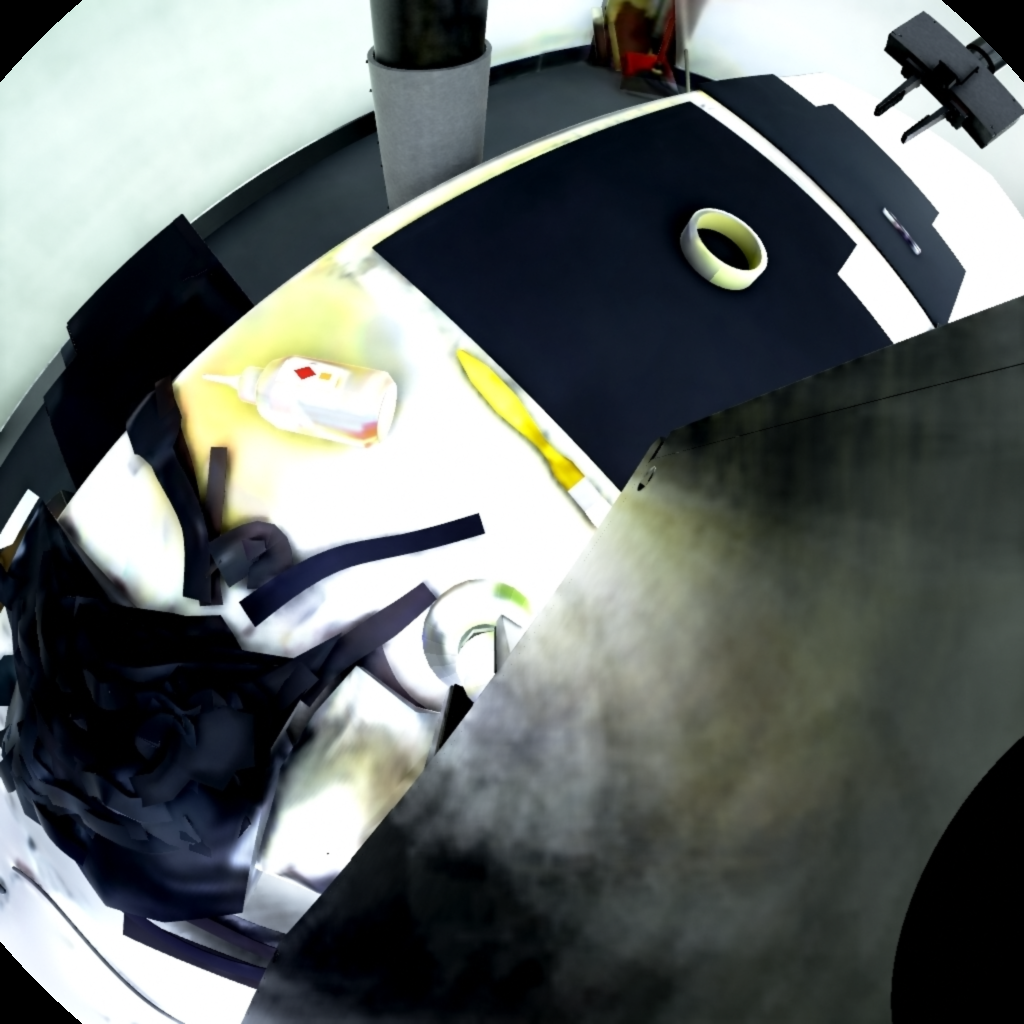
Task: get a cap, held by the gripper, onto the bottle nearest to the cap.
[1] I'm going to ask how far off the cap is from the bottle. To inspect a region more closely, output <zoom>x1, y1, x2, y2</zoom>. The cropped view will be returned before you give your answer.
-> <zoom>440, 600, 540, 700</zoom>
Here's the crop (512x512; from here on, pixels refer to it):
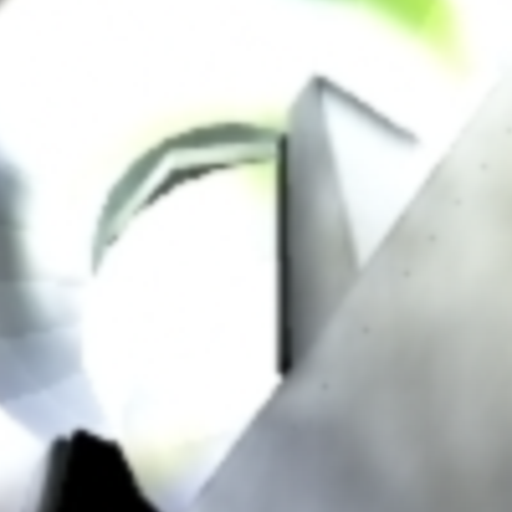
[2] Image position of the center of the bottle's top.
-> [238, 285]
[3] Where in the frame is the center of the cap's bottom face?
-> [249, 302]
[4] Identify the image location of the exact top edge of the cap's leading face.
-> [264, 153]
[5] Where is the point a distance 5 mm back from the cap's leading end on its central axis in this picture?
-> [264, 333]
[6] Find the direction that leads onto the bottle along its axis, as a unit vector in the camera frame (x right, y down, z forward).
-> [-0.10, 0.14, 0.98]
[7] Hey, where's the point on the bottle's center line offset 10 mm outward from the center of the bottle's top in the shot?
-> [244, 305]
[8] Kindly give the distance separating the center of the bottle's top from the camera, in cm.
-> 20.8 cm
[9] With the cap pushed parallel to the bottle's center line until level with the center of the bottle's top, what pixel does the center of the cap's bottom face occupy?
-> [242, 280]
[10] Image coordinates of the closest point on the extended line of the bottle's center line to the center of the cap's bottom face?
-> [245, 307]
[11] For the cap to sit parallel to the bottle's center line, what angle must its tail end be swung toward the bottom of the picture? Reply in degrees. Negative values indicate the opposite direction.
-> -20
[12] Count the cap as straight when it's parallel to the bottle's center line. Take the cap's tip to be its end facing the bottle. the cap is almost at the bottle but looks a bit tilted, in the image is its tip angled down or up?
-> its tip is angled up.
